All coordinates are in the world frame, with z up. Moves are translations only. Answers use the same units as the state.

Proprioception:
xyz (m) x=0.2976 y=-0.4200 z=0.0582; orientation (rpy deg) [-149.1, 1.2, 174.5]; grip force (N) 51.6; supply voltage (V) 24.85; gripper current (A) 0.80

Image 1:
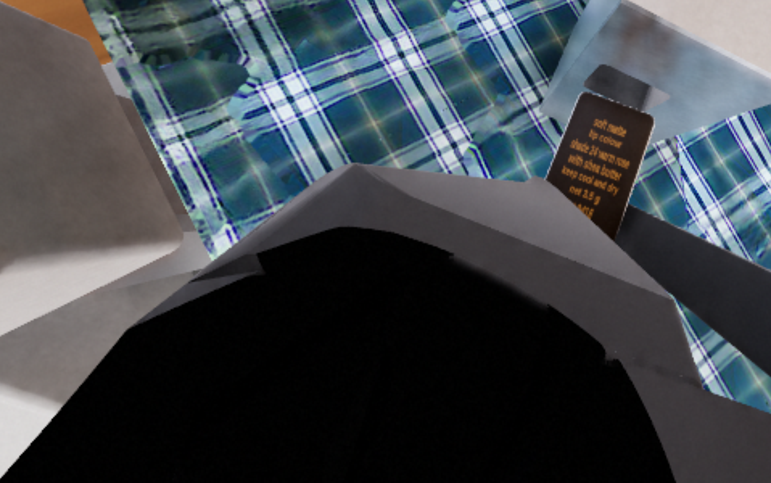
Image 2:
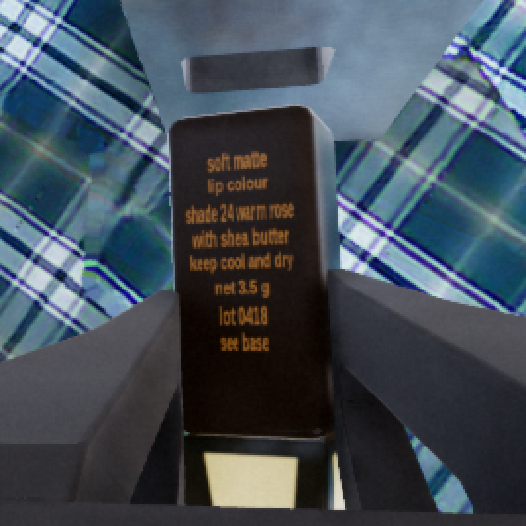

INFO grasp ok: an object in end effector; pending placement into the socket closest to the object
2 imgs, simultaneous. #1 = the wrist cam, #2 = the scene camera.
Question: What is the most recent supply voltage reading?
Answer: 24.85 V

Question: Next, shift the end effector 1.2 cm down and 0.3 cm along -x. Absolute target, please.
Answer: x=0.2946 y=-0.4200 z=0.0462
